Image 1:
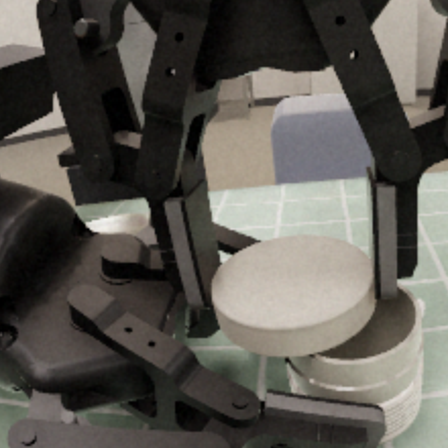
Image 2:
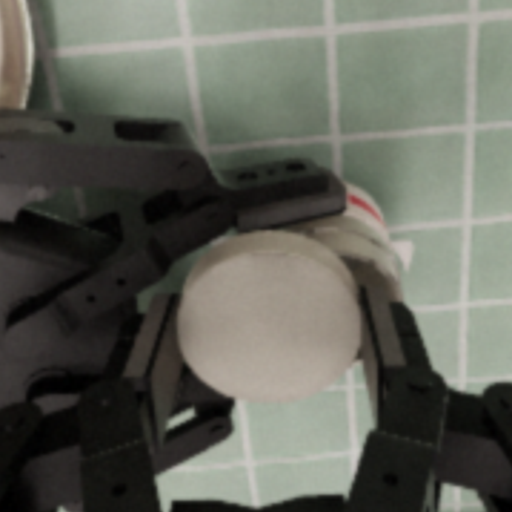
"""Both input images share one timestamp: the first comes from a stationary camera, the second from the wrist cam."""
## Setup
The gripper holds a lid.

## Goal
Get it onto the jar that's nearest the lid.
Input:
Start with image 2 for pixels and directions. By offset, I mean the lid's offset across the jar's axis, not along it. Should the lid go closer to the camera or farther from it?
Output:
Farther

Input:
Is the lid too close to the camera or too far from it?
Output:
Too close

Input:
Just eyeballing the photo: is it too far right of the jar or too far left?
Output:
It's too far left.

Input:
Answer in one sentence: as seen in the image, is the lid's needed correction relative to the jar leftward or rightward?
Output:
Its needed correction is rightward.

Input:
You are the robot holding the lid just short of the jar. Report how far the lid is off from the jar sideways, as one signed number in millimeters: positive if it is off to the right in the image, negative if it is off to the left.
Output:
-18.0 mm
